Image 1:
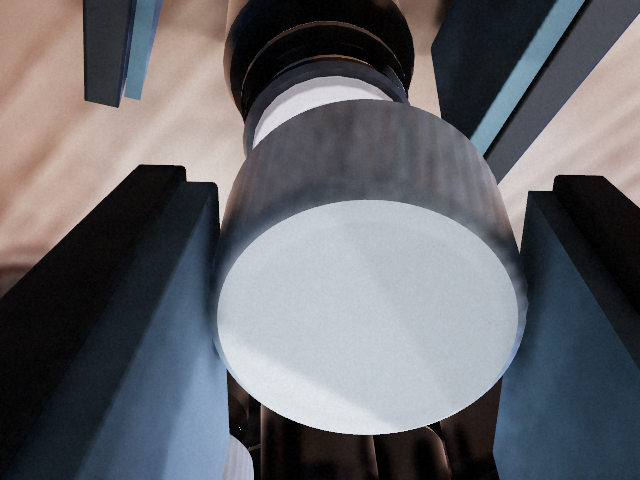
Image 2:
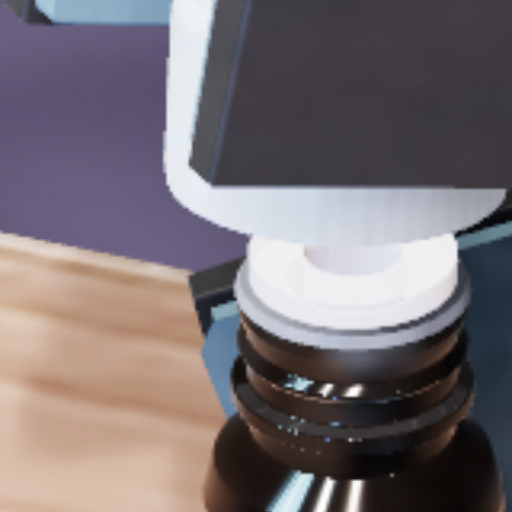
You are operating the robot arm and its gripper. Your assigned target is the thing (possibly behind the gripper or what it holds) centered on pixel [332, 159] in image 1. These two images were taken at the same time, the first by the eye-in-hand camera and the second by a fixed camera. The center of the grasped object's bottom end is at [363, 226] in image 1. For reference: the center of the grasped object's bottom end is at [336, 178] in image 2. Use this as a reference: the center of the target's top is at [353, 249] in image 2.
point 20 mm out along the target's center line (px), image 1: [350, 282]
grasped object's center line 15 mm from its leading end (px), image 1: [366, 321]
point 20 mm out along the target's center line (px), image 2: [353, 31]
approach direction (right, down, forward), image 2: [0.02, 0.87, 0.50]
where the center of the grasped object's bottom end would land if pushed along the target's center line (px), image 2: [336, 271]
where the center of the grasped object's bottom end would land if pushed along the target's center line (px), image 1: [354, 179]
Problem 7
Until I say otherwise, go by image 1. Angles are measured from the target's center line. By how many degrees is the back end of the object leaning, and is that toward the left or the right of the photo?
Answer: 5°, toward the left.
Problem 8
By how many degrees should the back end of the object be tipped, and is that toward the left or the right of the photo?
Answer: 5°, toward the right.
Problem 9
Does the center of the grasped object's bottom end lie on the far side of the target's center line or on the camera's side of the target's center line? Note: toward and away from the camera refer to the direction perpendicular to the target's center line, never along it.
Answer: far side
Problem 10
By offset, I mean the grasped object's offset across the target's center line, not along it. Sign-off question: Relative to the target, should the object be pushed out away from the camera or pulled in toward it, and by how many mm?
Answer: In toward the camera, 3.1 mm
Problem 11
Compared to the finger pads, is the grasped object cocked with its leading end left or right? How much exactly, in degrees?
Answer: 0 degrees
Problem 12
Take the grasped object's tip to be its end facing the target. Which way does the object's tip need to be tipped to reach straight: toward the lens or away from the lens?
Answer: Toward the lens, by 6°.
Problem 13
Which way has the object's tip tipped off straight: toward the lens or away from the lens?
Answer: Away from the lens, by 6°.
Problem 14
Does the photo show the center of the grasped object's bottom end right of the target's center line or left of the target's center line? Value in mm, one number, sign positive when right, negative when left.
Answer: +2.0
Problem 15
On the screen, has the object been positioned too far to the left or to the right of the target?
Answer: It has been positioned too far to the right.
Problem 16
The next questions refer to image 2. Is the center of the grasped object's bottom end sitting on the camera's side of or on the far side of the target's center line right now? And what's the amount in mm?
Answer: camera's side, 3.4 mm
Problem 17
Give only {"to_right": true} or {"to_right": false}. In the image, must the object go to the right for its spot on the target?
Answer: {"to_right": true}
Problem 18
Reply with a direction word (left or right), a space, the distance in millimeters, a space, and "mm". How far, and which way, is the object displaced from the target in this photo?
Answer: left 1.4 mm
